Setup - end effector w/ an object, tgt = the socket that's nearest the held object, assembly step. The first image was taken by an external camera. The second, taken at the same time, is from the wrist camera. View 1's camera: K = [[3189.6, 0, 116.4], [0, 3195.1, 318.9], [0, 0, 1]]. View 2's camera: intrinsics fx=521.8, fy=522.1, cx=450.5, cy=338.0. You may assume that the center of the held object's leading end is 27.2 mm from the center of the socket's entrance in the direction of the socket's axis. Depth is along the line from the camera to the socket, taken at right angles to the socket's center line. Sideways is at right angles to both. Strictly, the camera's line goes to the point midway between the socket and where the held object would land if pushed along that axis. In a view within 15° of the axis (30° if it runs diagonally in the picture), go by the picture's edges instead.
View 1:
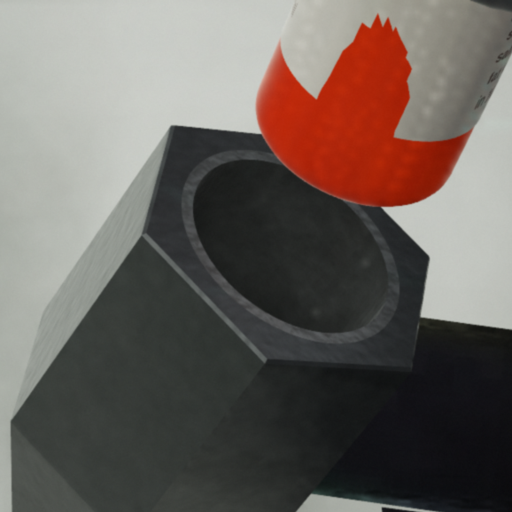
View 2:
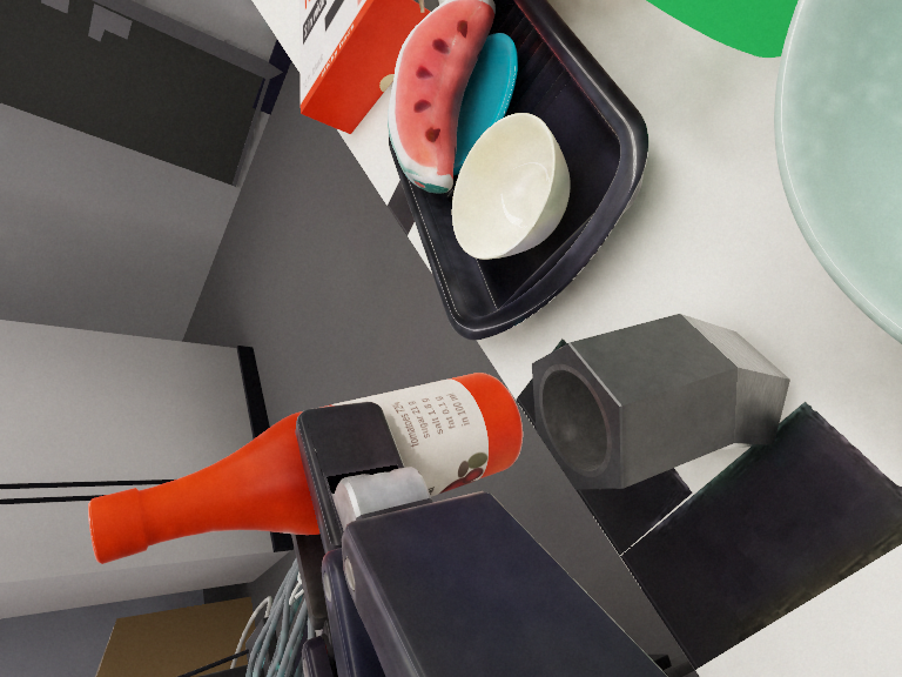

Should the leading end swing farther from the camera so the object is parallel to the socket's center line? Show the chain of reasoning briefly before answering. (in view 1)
Leading end at (346, 148)
20 mm back along its center line: (393, 45)
If it were straight, that would be at (412, 59)
The difference has a component of 2.3 px farther from the camera
At about 3.79 px/mm, that's 2.3 / 3.79 = 0.6 mm
Its back end leans asin(0.6 / 20) = 2° that way, so its leading end points closer to the camera
=> yes
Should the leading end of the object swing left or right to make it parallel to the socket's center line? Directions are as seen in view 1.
left
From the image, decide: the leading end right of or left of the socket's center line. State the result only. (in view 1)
left
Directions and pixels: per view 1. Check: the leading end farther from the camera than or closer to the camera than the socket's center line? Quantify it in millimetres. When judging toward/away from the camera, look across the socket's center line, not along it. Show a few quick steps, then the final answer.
View 1: leading end at (346, 148), socket at (291, 244)
View 2: leading end at (495, 419), socket at (571, 420)
Let g be the gap along the axis, d the offset away from view 1's camera, and s the offset to the right in view 1
s ≈ -2.2 mm
In view 1 it looks 16.8 mm out along the axis: 0.79 g + 0.61 d = 16.8
In view 2 it looks -8.0 mm across the axis (down is positive): 0.97 d + 0.23 s = -8.0
Solving: g = 27.2 mm, d = -7.7 mm
=> 7.7 mm closer
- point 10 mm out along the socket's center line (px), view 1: (321, 204)
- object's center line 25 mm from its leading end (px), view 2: (429, 437)
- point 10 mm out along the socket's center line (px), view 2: (547, 428)
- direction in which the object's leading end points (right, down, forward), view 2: [0.84, -0.15, 0.52]
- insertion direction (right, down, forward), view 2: [0.91, -0.21, 0.37]
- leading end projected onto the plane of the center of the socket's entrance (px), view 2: (564, 397)
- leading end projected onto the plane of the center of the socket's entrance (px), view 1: (262, 260)
